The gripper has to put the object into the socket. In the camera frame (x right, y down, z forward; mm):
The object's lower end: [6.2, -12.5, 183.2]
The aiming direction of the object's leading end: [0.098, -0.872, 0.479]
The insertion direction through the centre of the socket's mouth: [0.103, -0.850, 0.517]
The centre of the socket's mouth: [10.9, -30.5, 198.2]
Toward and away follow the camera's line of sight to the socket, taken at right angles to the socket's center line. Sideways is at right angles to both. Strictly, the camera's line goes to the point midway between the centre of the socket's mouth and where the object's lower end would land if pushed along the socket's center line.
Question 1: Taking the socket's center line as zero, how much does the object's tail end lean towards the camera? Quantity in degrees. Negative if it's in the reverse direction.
-3
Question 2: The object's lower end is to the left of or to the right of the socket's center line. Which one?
left
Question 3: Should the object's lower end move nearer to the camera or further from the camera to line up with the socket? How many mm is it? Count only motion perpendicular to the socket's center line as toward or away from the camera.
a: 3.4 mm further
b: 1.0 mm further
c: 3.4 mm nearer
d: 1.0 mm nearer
a
